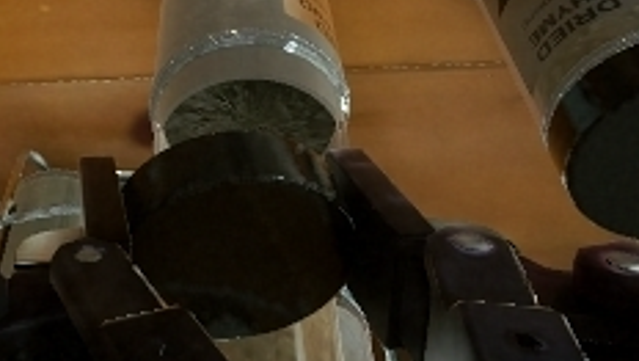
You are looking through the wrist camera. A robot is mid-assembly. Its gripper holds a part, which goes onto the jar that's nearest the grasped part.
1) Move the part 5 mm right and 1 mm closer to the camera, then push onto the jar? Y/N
No. Swing the part's tail end 10 degrees left, pivoting on its leading end. Then make that move, and guide it straight on.
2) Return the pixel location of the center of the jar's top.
(248, 151)
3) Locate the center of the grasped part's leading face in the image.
(224, 217)
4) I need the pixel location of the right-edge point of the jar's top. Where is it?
(349, 149)
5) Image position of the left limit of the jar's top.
(153, 152)
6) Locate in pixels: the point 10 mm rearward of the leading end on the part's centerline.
(234, 255)
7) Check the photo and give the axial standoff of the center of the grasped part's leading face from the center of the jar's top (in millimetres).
19 mm
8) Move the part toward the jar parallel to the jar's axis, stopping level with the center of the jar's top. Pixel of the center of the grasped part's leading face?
(223, 154)
